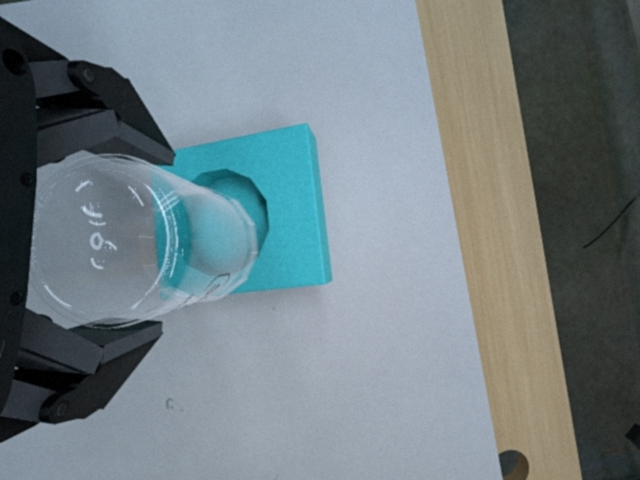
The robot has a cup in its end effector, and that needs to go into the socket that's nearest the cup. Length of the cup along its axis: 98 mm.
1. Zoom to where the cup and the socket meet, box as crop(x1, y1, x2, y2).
crop(20, 90, 360, 430)
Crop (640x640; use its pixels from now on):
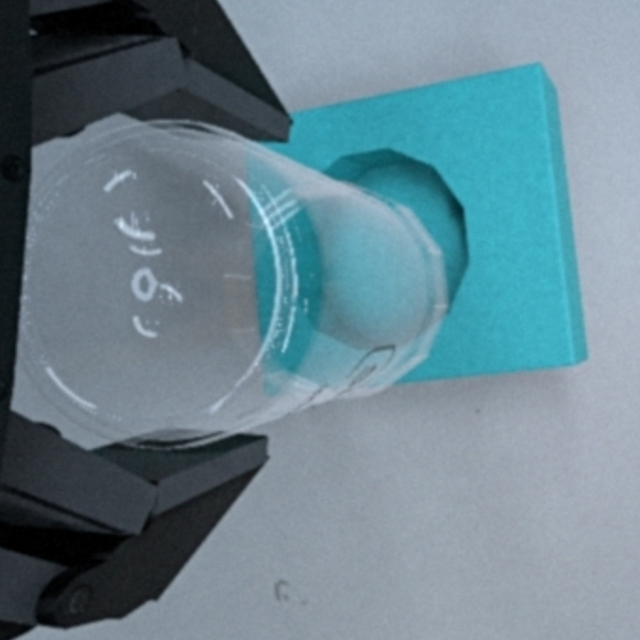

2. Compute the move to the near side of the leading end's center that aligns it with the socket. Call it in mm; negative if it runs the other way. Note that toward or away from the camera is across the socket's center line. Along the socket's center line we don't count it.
4.9

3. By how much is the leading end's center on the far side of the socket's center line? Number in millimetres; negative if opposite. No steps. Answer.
4.9
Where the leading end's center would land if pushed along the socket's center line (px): (356, 292)

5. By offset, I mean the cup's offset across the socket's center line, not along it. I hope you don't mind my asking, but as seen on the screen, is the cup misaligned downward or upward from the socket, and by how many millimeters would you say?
Downward, 17.0 mm

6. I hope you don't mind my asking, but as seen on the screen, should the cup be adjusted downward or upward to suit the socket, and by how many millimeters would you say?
Upward, 17.0 mm
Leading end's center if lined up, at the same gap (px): (365, 247)
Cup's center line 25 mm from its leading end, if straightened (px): (305, 289)
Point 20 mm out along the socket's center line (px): (343, 243)
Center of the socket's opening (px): (373, 249)
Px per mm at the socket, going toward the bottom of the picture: 2.6
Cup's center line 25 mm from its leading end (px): (315, 290)
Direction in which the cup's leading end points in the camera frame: [0.07, 0.04, 1.00]
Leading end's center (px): (347, 291)

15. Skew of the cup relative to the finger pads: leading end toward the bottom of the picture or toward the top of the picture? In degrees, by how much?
Down, 0.3°

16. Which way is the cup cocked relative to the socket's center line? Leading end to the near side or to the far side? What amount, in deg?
Far side, 7.7°

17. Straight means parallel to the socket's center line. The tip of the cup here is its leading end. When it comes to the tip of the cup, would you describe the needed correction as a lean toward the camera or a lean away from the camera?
Toward
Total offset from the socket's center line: 17.7 mm
